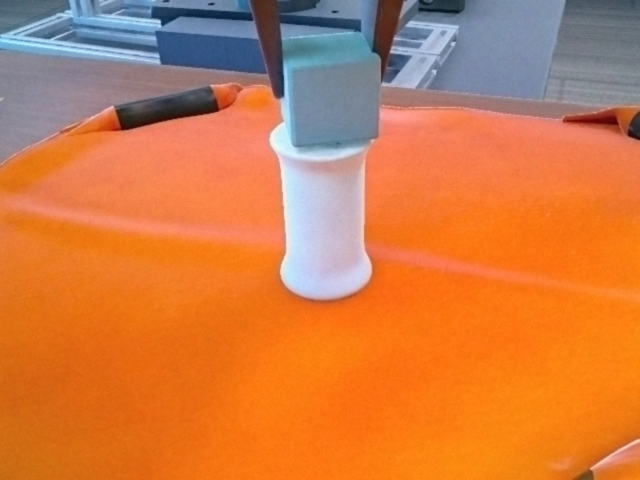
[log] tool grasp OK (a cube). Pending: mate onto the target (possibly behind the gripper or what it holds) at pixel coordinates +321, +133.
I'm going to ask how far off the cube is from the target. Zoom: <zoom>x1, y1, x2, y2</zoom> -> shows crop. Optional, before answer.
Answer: <zoom>190, 0, 400, 210</zoom>
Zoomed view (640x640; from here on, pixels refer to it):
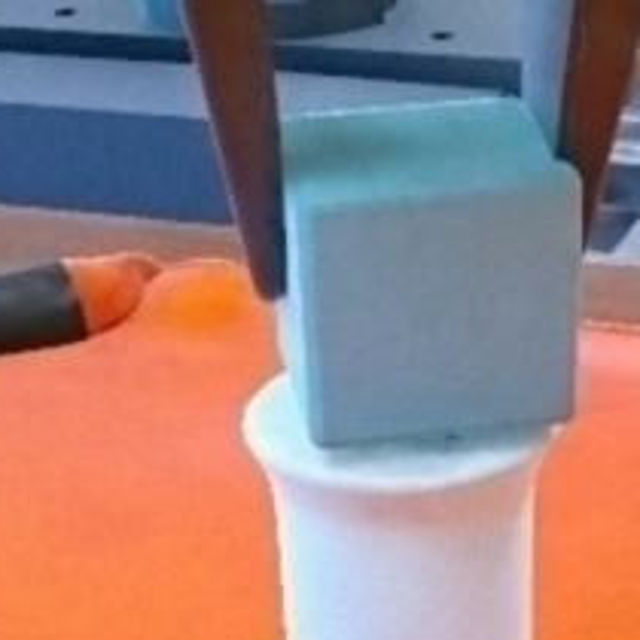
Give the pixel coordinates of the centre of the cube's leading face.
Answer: (422,388)
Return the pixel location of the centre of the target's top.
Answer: (401,405)
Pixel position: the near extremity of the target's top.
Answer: (402,479)
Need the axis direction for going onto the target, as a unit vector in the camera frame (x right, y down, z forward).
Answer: [0.04, 0.83, 0.56]
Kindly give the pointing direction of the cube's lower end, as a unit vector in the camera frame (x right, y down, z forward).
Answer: [0.03, 0.82, 0.56]
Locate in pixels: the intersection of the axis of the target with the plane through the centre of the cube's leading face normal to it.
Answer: (400,395)
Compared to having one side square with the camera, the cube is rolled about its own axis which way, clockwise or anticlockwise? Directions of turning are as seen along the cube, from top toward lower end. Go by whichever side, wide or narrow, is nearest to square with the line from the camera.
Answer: anticlockwise
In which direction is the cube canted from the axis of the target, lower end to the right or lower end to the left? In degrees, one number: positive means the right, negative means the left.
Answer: 0
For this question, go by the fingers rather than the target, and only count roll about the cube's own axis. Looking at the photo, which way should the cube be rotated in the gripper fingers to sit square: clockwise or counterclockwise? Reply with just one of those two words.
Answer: clockwise
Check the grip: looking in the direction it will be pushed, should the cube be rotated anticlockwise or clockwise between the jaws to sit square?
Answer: It should be rotated clockwise between the jaws.
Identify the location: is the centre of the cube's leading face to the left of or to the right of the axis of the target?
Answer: right
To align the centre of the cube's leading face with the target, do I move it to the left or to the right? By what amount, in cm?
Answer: left, 0.20 cm
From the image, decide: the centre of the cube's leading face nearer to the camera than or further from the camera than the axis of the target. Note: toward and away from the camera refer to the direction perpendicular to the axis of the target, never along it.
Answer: further
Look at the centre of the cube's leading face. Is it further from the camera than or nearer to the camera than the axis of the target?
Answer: further
